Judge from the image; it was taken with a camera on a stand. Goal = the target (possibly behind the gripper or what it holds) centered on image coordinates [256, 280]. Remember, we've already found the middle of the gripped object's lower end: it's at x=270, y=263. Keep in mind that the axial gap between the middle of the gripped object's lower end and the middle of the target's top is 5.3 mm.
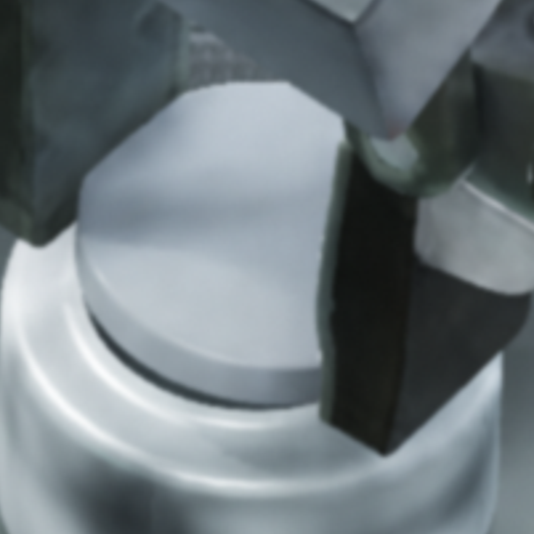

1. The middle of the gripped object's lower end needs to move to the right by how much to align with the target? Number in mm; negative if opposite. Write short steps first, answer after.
Lower end at x=270, y=263, target at x=256, y=280
Gap along the axis ≈ 5.3 mm
Pushed straight on, it lands at x=268, y=304
Its miss has a component of 13.7 px to the right
Scale that way ≈ 11.29 px/mm
Offset = 13.7 / 11.29 = 1.2 mm
=> -1.2

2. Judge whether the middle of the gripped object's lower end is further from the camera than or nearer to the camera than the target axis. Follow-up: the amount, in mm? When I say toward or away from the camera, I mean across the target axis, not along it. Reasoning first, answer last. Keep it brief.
Lower end at x=270, y=263, target at x=256, y=280
Gap along the axis ≈ 5.3 mm
Pushed straight on, it lands at x=268, y=304
Its miss has a component of 22.8 px nearer to the camera
Scale that way ≈ 8.39 px/mm
Offset = 22.8 / 8.39 = 2.7 mm
=> 2.7 mm nearer

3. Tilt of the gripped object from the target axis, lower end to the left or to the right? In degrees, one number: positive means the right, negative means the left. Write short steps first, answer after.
Lower end at x=270, y=263
10 mm back along its center line: x=278, y=184
If it were straight, that would be at x=275, y=186
The difference has a component of 3.1 px to the right
At about 11.53 px/mm, that's 3.1 / 11.53 = 0.3 mm
Its rear end leans asin(0.3 / 10) = 2° that way, so its lower end points to the left
=> -2
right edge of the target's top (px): x=440, y=290
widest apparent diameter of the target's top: 369 px
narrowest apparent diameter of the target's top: 271 px
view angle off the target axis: 42 degrees
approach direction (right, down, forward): [-0.05, 0.70, 0.72]
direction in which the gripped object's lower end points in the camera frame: [-0.07, 0.71, 0.70]
